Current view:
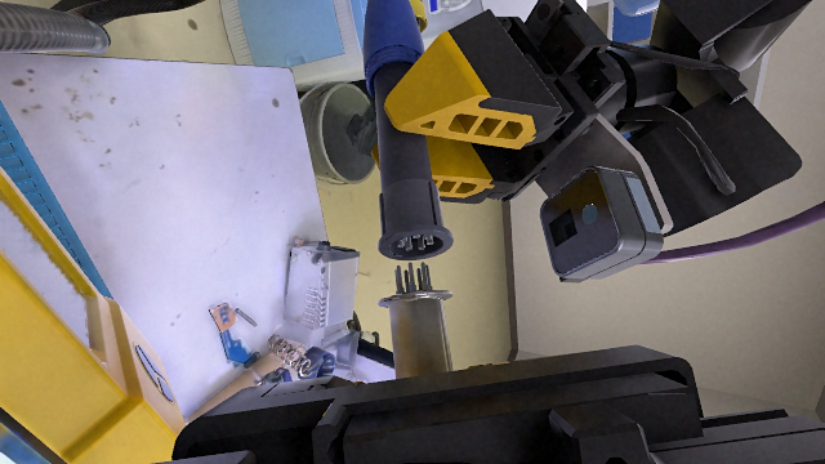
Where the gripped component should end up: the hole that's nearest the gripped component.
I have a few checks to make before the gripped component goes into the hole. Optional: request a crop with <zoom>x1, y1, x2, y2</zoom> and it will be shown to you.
<zoom>330, 220, 560, 450</zoom>
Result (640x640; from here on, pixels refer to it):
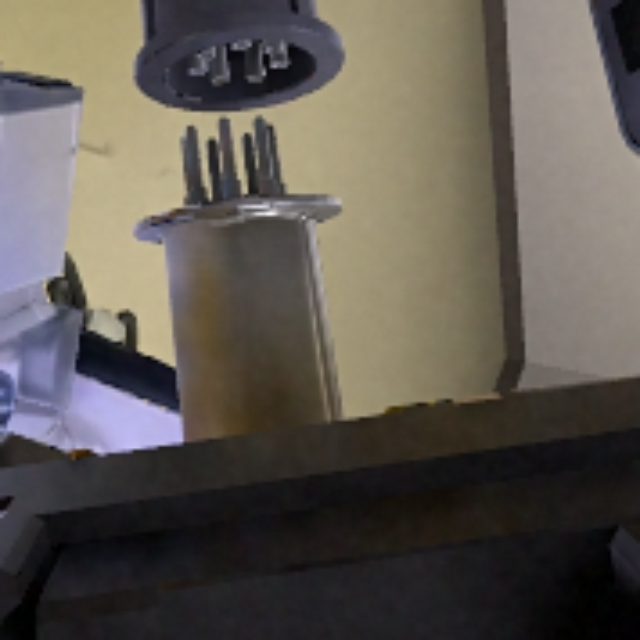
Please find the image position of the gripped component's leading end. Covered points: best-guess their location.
(226, 127)
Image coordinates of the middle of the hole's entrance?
(240, 73)
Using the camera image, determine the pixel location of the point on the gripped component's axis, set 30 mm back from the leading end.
(253, 347)
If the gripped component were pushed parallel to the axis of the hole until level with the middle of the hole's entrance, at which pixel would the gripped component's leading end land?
(222, 85)
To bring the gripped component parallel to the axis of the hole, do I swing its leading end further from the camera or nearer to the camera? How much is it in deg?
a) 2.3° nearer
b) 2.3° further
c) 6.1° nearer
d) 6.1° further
d
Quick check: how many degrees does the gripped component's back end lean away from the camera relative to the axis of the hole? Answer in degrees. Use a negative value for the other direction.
6.1
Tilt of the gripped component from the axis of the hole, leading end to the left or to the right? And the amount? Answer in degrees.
left, 1.2°
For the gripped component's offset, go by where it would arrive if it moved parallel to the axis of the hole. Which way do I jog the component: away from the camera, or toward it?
toward
